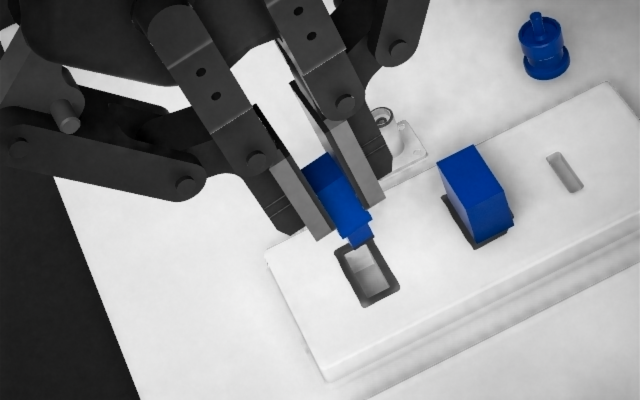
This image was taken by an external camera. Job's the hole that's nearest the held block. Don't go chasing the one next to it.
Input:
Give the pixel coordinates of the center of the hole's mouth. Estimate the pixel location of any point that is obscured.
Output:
(366, 269)
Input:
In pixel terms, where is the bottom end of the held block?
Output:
(348, 222)
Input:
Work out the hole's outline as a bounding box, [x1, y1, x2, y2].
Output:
[342, 241, 390, 298]
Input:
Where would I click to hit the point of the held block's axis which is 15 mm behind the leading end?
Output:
(333, 194)
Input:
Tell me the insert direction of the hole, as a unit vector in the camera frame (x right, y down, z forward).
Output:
[0.27, 0.62, 0.74]
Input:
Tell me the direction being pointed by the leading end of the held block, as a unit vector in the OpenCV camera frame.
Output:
[0.29, 0.52, 0.81]
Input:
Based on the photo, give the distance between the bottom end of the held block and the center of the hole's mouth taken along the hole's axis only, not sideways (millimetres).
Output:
23.2
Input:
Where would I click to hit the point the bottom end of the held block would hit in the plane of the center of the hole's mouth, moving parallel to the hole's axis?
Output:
(369, 271)
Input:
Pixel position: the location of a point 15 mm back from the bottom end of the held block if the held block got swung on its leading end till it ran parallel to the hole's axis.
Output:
(334, 188)
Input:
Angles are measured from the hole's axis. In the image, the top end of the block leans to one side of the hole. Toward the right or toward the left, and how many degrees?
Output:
Toward the left, 3°
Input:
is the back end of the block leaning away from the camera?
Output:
no
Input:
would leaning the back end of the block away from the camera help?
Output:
yes
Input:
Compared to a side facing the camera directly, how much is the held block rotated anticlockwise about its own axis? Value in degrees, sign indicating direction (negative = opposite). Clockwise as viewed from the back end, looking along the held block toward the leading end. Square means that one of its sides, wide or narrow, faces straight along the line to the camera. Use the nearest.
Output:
+7
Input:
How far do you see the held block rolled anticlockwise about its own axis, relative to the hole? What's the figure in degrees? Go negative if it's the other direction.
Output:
+7
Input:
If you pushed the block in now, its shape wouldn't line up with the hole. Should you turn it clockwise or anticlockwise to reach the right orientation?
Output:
Turn it clockwise.
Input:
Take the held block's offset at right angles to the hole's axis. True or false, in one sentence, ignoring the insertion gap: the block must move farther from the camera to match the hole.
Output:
True, it must move farther from the camera.
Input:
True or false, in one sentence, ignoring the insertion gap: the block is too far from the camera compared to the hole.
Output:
False, it is not too far from the camera.
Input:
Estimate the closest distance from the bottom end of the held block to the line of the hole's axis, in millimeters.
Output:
1.1
